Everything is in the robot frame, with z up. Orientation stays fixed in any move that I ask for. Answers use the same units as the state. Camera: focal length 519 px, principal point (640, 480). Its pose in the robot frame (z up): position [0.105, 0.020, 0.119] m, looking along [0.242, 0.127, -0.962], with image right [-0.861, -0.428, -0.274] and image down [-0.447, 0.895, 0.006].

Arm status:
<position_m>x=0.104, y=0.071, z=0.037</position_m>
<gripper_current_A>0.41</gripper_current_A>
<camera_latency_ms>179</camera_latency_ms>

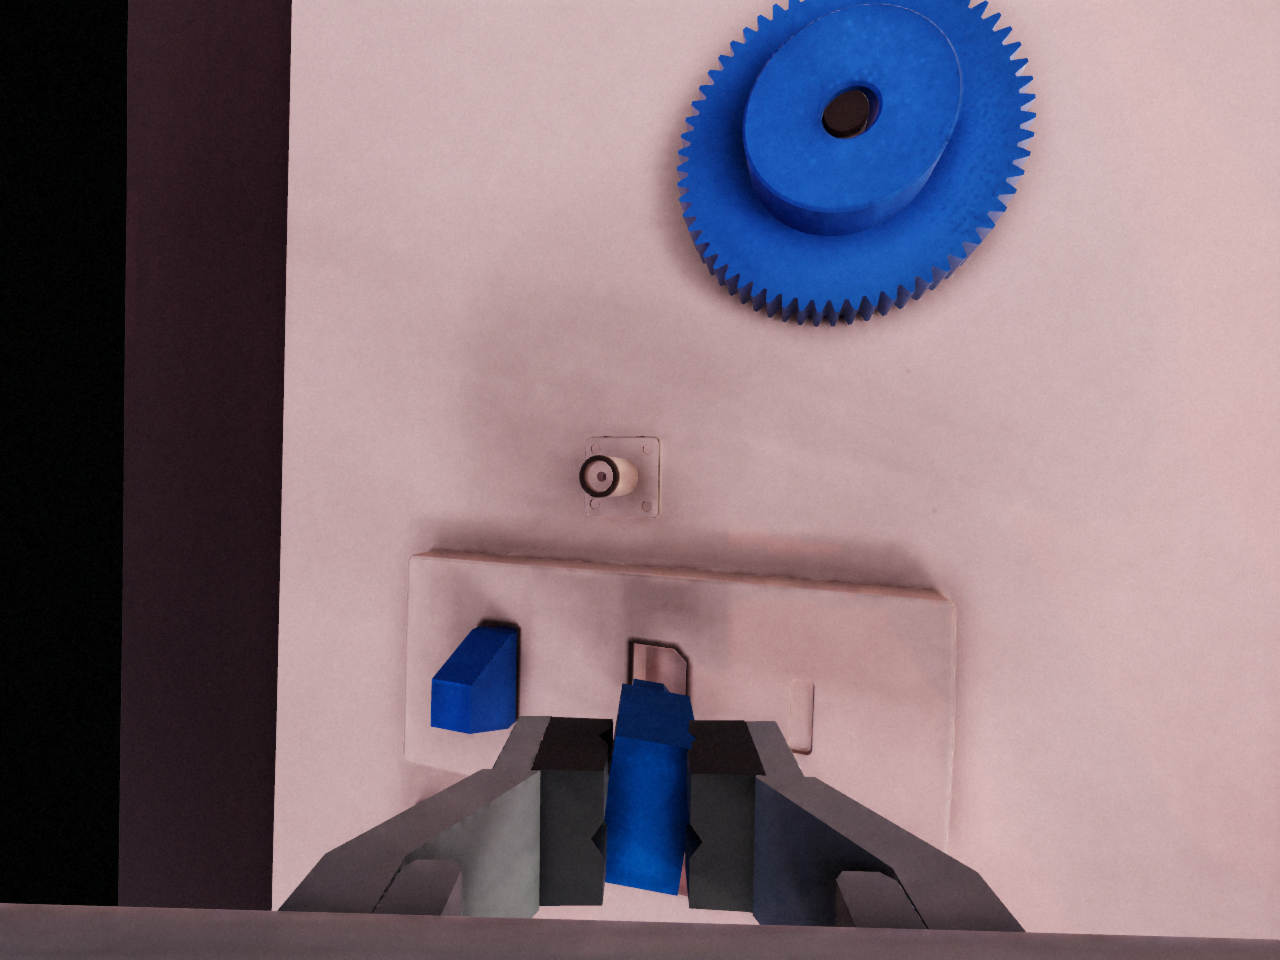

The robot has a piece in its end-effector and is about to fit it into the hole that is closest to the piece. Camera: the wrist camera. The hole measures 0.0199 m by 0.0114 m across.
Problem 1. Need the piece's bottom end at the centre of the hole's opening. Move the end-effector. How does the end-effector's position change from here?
x=0.001, y=-0.002, z=-0.010
